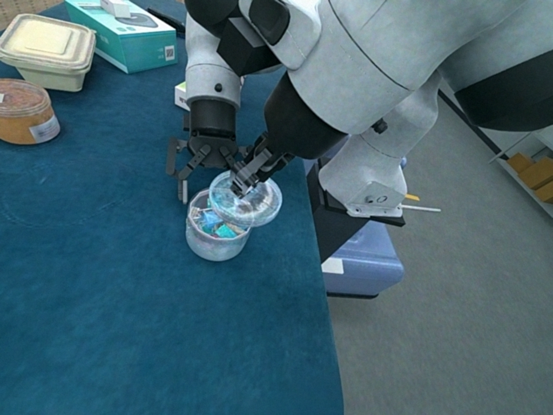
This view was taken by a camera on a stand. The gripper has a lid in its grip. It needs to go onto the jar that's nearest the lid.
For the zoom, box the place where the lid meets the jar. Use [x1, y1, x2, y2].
[150, 120, 310, 280]
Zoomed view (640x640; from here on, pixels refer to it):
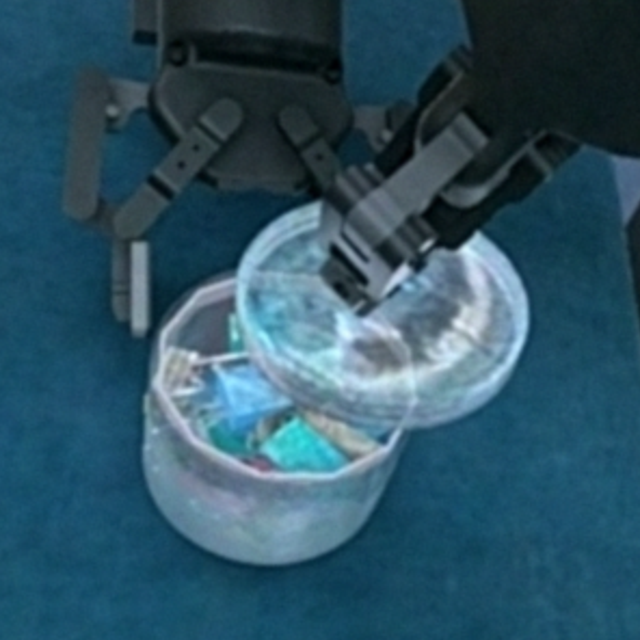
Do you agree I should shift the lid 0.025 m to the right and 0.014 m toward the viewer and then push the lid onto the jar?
No. That move goes the wrong way. Tilt the lid's upper end 6 degrees to the right, pivoting on its bottom. Shift the lid 0.025 m to the left and 0.014 m toward the viewer. Then push it straight on.
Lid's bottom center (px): (382, 315)
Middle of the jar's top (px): (292, 367)
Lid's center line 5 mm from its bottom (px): (384, 306)
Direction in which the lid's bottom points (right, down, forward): [-0.22, 0.65, 0.73]
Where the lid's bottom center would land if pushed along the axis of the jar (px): (367, 358)
